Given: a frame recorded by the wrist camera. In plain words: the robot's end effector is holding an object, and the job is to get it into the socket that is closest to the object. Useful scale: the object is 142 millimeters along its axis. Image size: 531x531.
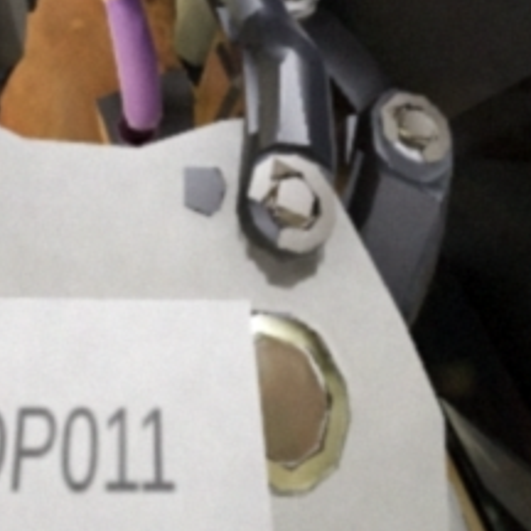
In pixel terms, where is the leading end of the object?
x=143, y=114

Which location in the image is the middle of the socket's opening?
x=137, y=126

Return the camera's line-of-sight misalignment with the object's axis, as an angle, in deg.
31°

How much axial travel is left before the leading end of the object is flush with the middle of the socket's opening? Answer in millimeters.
0.5 mm

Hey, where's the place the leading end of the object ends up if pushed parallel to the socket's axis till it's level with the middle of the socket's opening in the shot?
x=143, y=114

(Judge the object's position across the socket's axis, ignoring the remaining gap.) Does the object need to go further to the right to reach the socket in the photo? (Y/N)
N

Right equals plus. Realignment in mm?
-2.6 mm

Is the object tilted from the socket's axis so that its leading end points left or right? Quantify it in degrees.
0°

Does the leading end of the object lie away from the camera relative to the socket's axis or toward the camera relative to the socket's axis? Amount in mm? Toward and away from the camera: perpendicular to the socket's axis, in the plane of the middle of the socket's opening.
Away, 4.1 mm

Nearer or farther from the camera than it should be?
farther

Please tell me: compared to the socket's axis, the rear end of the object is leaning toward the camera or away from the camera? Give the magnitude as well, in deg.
Away, 1°

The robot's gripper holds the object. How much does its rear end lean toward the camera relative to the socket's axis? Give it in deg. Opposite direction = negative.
-1

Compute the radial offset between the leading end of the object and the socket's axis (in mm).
4.8 mm
